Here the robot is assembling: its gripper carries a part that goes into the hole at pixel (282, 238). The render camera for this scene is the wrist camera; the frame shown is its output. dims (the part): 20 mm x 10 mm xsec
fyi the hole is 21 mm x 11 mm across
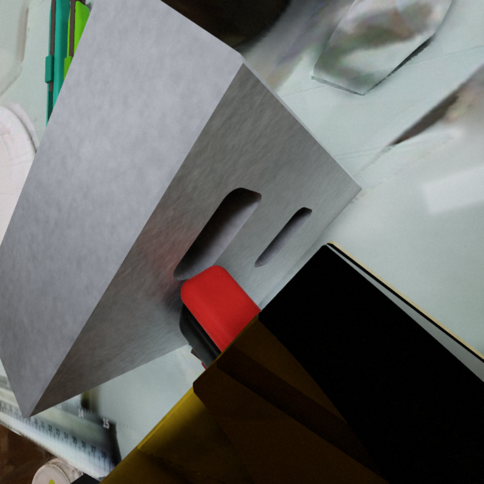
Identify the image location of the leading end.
(193, 292)
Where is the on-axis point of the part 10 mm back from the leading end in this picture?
(223, 330)
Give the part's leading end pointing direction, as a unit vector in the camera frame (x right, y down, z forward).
[-0.65, -0.68, 0.35]
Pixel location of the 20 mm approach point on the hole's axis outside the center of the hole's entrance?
(339, 294)
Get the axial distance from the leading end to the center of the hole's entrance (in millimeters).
0.5 mm
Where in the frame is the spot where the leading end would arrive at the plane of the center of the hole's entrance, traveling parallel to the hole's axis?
(192, 291)
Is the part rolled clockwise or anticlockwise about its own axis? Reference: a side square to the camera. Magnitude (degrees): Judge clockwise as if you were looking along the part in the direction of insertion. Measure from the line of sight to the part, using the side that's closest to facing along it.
clockwise, 22 deg
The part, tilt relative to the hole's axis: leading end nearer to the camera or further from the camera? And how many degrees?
nearer, 2 deg
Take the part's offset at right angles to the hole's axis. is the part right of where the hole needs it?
no
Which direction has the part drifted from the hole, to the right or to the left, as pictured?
It has drifted to the left.
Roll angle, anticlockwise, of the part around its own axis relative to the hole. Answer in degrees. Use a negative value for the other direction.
32
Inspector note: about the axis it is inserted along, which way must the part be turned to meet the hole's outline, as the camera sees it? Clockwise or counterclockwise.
clockwise
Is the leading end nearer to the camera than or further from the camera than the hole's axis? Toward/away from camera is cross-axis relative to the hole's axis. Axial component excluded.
nearer
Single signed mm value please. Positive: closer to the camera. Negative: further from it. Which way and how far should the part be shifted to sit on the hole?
-16.3
